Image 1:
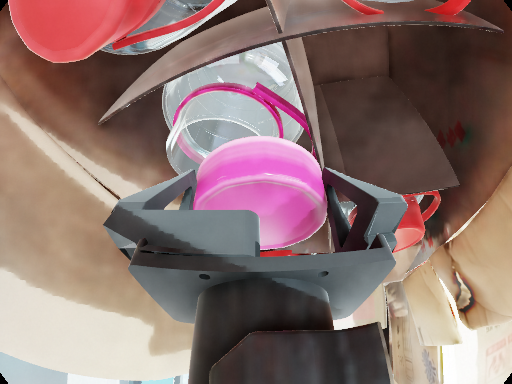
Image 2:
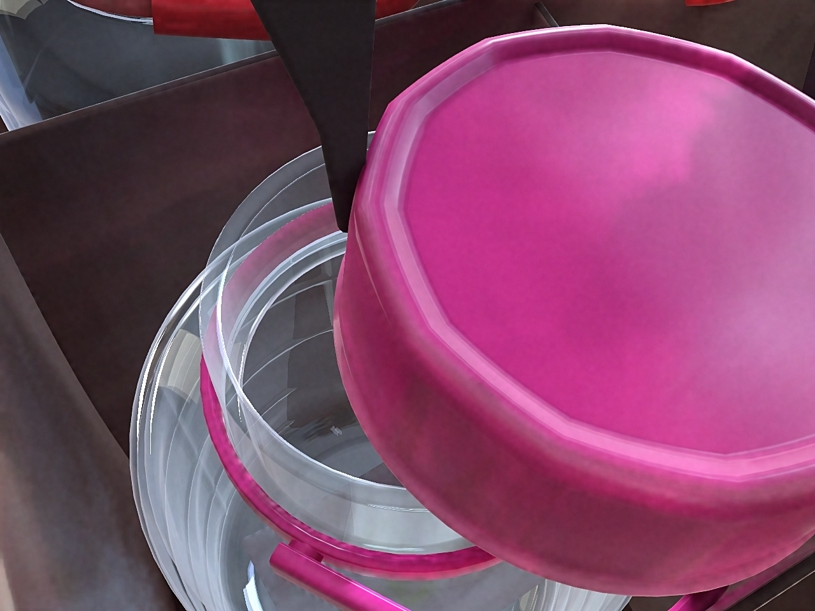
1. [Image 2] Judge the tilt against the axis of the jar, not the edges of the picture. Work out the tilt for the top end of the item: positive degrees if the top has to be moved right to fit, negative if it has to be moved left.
-2°

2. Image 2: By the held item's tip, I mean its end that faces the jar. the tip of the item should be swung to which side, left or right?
right

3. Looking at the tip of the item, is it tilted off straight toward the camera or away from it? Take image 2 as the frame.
Toward

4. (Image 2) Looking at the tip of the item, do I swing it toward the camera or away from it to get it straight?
Away

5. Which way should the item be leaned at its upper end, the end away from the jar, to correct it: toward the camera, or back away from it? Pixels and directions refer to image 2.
Toward the camera

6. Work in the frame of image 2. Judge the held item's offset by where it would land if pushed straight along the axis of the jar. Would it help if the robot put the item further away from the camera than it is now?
Yes

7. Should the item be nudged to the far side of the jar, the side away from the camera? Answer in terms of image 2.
Yes

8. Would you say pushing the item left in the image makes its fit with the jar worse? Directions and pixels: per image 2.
No

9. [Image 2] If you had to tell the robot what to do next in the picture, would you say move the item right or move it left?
I'd say move it left.

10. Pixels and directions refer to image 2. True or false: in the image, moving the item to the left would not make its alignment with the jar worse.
True
